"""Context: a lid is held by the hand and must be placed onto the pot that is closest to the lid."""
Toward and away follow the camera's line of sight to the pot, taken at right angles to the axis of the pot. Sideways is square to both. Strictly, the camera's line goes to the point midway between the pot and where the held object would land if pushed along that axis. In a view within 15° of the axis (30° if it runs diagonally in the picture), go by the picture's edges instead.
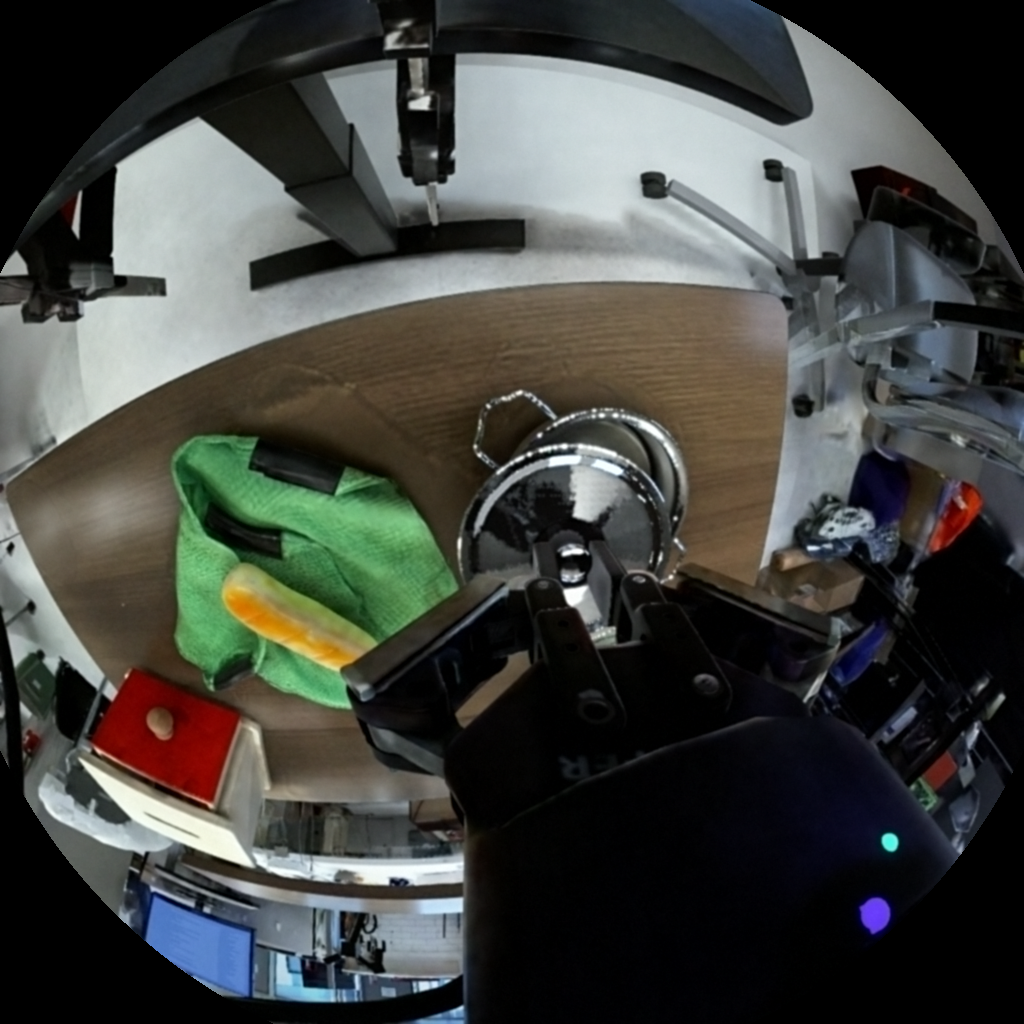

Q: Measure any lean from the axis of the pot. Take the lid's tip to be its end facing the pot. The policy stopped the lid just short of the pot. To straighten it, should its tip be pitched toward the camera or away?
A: Its tip should be pitched toward the camera.
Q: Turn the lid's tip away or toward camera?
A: toward
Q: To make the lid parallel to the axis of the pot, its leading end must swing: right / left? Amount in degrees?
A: 2° left
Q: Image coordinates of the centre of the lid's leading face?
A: (568, 552)
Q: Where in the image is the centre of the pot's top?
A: (601, 513)
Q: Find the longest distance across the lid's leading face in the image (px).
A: 214
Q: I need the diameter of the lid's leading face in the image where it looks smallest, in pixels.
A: 194
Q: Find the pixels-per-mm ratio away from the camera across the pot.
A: 1.7
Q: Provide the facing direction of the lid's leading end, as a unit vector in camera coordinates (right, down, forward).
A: [-0.02, -0.30, 0.95]
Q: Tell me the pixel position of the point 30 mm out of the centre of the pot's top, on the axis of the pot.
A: (626, 544)
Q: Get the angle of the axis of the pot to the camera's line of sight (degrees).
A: 34
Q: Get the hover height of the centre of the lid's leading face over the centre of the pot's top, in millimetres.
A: 12.6
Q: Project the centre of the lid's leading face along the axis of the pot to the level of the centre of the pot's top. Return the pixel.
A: (560, 539)
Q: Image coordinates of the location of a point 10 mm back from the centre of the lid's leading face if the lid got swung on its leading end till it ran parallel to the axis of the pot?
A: (574, 564)
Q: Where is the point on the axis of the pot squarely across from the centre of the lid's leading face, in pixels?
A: (611, 525)
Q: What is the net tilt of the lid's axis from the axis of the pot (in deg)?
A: 11
